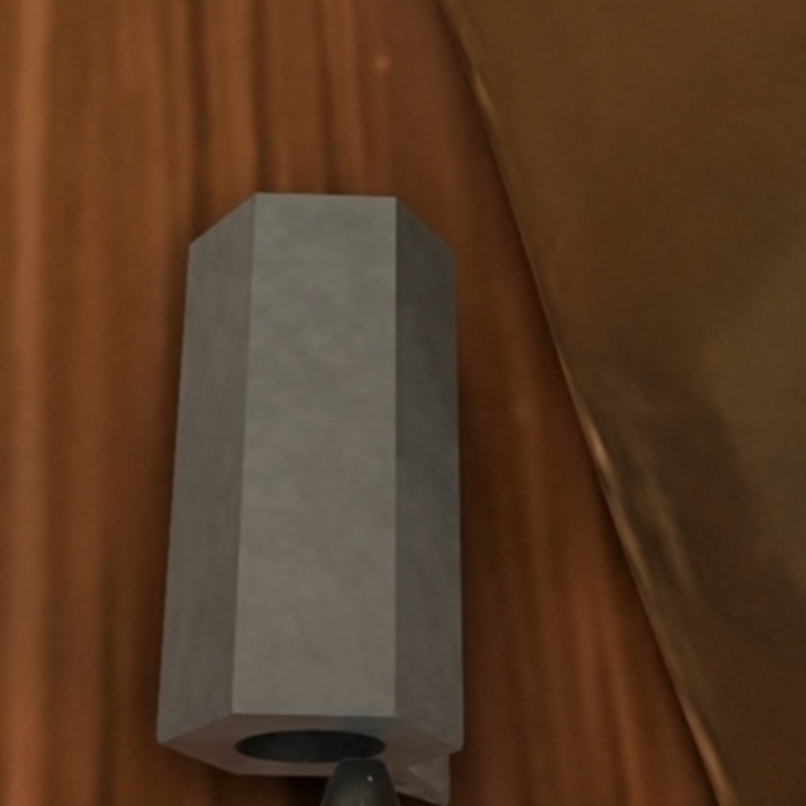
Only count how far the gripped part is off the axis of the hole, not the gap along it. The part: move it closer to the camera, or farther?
Farther
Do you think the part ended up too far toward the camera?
Yes
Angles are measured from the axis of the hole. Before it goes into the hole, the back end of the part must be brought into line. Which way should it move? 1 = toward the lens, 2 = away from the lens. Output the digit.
1
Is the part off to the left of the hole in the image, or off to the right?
It's off to the right.
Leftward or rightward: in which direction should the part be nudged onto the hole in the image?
Leftward
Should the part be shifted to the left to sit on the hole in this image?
Yes
